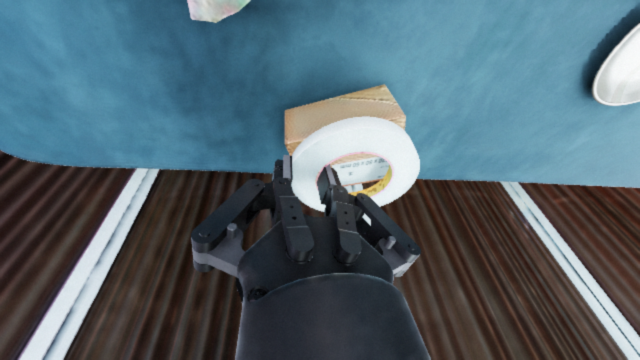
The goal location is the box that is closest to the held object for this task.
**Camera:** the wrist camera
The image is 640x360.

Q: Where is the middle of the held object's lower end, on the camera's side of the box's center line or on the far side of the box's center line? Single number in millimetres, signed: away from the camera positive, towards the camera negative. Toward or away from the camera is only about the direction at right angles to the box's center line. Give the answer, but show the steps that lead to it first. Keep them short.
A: Leading end at (351, 170), box at (348, 162)
Gap along the axis ≈ 17.8 mm
Pushed straight on, it lands at (349, 157)
Its miss has a component of 4.1 px towards the camera
Scale that way ≈ 0.66 px/mm
Offset = 4.1 / 0.66 = 6.2 mm
So: -6.2
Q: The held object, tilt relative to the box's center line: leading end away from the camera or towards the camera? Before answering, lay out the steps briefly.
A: If it were straight, the held object would be seen about 50° from end-on
It's seen about 51° from end-on
Its back end leans 51 - 50 = 1° away from the camera, so its leading end points towards the camera
So: towards
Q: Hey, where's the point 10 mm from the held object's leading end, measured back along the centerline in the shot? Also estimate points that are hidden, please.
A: (353, 178)
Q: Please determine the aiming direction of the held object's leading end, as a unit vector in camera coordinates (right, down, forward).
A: [-0.04, -0.79, 0.61]
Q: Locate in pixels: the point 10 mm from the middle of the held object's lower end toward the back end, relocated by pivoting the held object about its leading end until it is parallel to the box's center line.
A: (353, 178)
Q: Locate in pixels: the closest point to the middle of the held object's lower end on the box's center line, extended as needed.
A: (351, 175)
